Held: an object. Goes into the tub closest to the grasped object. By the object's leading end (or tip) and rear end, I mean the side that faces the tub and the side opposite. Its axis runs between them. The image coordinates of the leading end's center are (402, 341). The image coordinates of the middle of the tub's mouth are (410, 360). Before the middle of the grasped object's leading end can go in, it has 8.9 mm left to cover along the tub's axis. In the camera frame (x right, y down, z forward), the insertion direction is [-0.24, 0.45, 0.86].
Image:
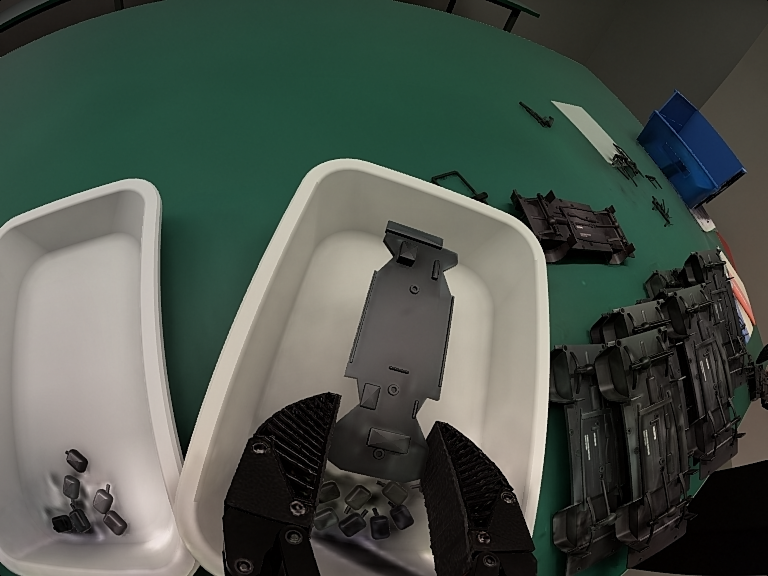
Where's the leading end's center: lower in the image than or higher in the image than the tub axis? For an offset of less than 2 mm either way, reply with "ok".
Higher

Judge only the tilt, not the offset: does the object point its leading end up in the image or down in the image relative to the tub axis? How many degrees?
0°

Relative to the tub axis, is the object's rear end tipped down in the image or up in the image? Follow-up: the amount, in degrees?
0°

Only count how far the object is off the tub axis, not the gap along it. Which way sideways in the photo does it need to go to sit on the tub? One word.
right

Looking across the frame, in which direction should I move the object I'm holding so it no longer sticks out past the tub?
To the right.
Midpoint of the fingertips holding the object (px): (380, 427)
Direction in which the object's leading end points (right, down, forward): [-0.23, 0.44, 0.87]
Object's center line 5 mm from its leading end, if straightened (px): (405, 338)
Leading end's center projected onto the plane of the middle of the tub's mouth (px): (397, 346)
